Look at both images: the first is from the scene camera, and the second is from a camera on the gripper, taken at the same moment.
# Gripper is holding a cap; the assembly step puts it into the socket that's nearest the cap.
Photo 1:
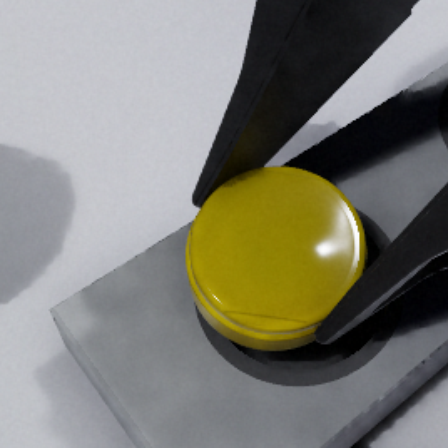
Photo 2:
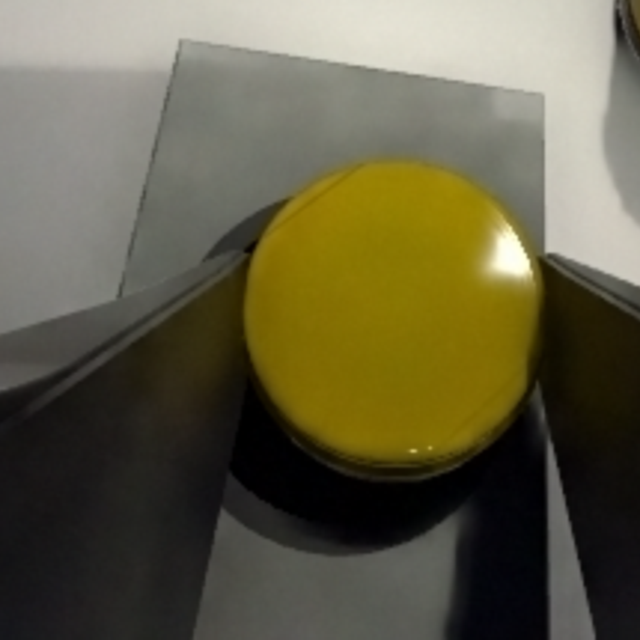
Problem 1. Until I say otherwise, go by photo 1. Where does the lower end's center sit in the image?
(275, 266)
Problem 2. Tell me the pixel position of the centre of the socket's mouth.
(301, 283)
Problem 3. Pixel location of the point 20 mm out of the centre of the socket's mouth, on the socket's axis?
(305, 243)
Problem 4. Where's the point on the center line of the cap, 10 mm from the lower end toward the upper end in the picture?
(278, 251)
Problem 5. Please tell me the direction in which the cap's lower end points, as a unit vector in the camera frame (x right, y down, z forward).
[-0.22, 0.49, 0.85]
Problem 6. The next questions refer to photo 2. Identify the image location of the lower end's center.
(392, 328)
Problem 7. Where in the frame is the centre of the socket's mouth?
(345, 354)
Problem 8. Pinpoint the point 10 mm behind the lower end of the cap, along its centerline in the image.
(394, 307)
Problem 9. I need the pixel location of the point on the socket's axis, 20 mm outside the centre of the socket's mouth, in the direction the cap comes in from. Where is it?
(364, 322)
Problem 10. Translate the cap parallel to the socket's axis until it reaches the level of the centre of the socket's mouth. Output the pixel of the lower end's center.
(387, 334)
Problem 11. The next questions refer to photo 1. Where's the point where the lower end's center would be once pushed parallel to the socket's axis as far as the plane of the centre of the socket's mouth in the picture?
(274, 274)
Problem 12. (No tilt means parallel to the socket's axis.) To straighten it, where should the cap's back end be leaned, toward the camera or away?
It should be leaned away from the camera.
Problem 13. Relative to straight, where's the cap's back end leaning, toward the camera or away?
It's leaning toward the camera.
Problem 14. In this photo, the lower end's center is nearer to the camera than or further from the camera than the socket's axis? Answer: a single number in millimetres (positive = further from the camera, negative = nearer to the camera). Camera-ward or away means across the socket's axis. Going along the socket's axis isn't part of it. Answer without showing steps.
+2
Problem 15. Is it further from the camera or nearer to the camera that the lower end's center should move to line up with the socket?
nearer
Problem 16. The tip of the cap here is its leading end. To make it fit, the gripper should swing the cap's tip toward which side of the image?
Right
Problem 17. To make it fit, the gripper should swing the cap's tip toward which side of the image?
Right
